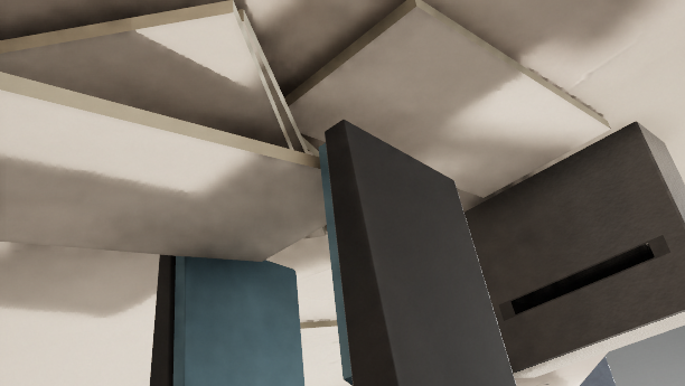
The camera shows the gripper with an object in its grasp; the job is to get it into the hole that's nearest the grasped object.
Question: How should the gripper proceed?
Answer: Swing the object's tail end 2 degrees toward the top of the picture and 3 degrees to the far side, pivoting on its leading end. Shift the object 0.6 mm toward the bottom of the picture and 23.8 mm to the near side. Then guide it straight in.
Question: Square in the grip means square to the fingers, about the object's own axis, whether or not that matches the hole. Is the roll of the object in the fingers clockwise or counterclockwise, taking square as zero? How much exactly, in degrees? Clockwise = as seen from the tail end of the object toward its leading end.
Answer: 1 degree counterclockwise
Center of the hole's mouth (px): (578, 280)
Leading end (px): (320, 222)
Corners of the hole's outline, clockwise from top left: (510, 301), (648, 242), (654, 257), (515, 314)
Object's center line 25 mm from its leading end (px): (220, 206)
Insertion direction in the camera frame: [0.65, 0.18, 0.74]
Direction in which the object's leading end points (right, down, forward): [0.62, 0.13, 0.77]
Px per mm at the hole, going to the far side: 4.0
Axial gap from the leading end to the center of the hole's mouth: 66.6 mm
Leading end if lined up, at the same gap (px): (416, 246)
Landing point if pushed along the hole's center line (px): (493, 260)
